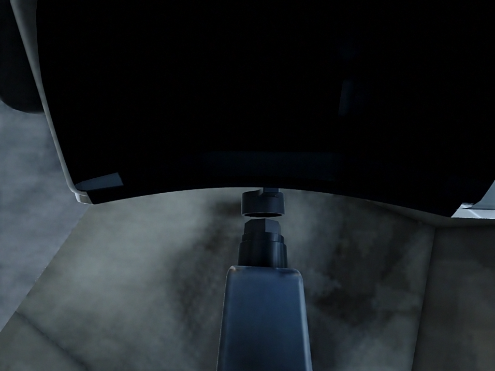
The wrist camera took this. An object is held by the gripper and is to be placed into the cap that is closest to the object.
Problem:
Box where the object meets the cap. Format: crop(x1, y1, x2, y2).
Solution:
crop(140, 121, 390, 371)
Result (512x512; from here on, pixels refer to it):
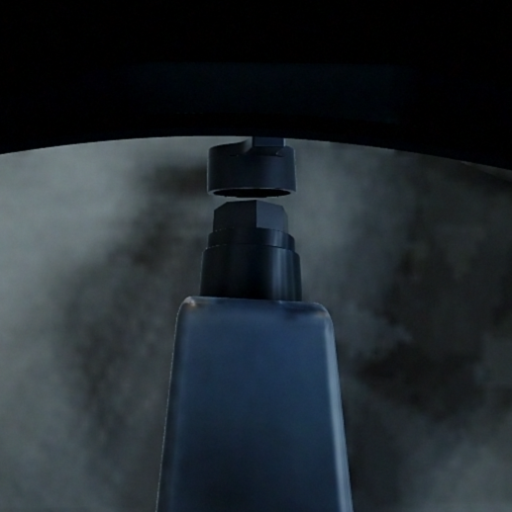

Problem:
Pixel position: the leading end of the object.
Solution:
[250, 212]

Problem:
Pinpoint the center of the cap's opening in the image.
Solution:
[251, 193]

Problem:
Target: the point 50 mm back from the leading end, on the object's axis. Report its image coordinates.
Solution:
[249, 397]

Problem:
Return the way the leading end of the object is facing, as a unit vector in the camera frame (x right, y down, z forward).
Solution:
[0.05, -0.85, 0.53]

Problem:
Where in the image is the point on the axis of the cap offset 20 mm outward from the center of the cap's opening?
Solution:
[252, 255]

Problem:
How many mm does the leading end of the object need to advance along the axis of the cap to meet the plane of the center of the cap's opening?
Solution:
6.4 mm

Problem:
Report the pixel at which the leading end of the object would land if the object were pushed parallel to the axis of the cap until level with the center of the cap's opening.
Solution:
[250, 193]

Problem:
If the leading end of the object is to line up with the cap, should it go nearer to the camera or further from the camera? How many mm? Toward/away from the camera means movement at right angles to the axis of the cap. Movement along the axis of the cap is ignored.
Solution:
Hard to tell from this view: somewhere between 8.0 mm nearer and 4.0 mm further. I'd look again from closer, or from another side.

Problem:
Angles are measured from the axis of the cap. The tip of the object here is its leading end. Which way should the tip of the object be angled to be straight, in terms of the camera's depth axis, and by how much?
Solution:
Toward the camera, 15°

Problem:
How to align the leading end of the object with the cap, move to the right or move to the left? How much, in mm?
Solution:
right, 0.3 mm

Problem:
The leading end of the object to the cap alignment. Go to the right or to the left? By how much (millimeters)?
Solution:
right, 0.3 mm
